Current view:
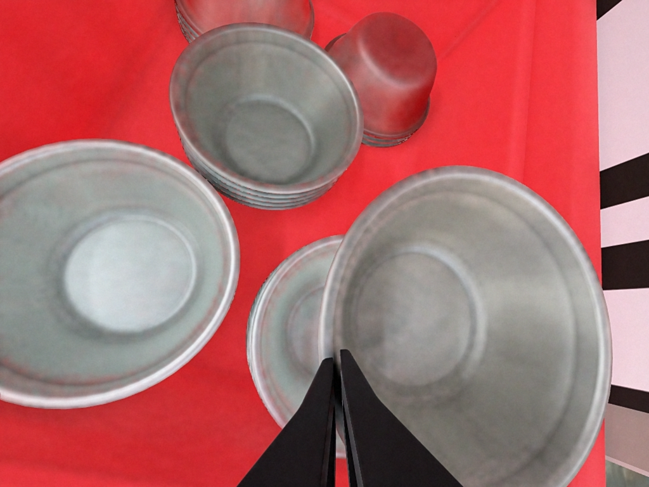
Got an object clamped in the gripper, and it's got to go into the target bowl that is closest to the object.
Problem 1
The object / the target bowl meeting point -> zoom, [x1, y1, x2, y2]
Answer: [170, 117, 540, 487]
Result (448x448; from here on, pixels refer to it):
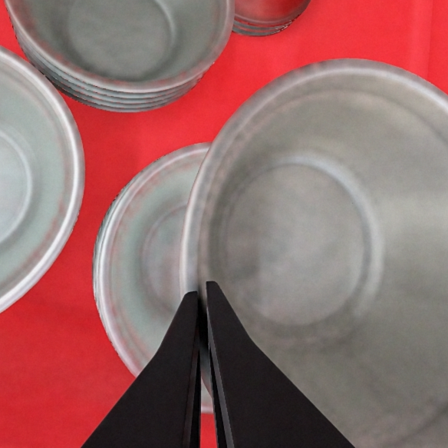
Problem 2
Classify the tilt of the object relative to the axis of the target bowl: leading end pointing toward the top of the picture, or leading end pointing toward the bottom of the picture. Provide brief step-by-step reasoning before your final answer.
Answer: Leading end at [296, 242]
50 mm back along its center line: [373, 256]
If it were straight, that would be at [375, 245]
The difference has a component of 11.3 px toward the bottom of the picture
At about 2.83 px/mm, that's 11.3 / 2.83 = 4.0 mm
Its tail end leans asin(4.0 / 50) = 5° that way, so its leading end points toward the top of the picture
So: up
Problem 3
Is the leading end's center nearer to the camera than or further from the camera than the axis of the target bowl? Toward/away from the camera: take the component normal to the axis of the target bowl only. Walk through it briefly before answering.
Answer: Leading end at [296, 242], target bowl at [231, 266]
Gap along the axis ≈ 36.2 mm
Pushed straight in, it lands at [261, 241]
Its miss has a component of 28.6 px further from the camera
Scale that way ≈ 1.56 px/mm
Offset = 28.6 / 1.56 = 18.3 mm
So: further
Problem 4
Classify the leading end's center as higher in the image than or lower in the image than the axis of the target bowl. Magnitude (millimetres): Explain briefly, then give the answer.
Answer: Leading end at [296, 242], target bowl at [231, 266]
Gap along the axis ≈ 36.2 mm
Pushed straight in, it lands at [261, 241]
Its miss has a component of 28.3 px toward the top of the picture
Scale that way ≈ 1.77 px/mm
Offset = 28.3 / 1.77 = 16.0 mm
So: higher, 16.0 mm
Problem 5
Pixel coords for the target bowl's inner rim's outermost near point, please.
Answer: [112, 253]
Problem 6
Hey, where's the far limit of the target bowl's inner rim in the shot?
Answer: [332, 276]
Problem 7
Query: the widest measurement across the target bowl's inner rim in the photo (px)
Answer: 251 px
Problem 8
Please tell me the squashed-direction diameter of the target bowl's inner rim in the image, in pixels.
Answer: 220 px
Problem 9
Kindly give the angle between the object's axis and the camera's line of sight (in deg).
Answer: 33 degrees
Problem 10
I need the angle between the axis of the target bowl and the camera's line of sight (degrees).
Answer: 24 degrees
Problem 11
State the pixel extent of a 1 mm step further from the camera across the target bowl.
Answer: 1.6
